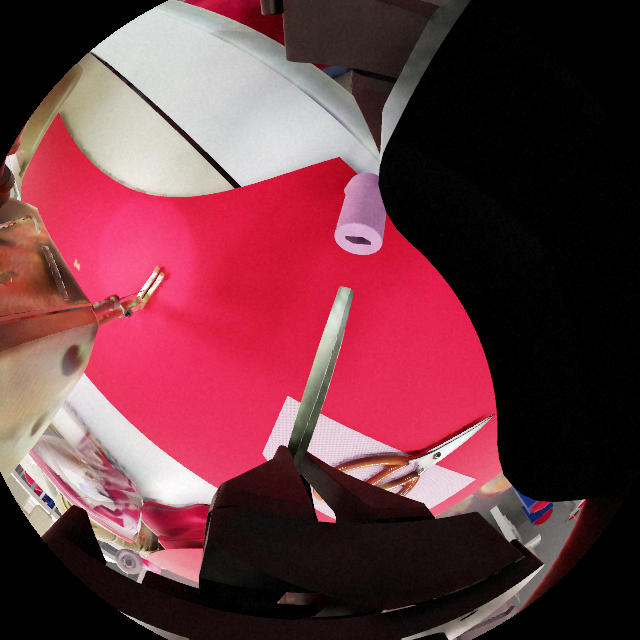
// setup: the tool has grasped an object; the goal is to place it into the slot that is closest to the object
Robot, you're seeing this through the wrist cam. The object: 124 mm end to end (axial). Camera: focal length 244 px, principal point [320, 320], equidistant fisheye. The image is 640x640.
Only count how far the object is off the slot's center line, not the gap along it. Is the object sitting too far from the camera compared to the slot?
Yes
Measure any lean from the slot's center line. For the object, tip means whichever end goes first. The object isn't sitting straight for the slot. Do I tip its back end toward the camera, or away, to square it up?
Toward
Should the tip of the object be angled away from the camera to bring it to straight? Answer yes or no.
yes
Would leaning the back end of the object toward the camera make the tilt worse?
No
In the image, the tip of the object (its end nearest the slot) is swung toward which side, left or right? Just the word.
right
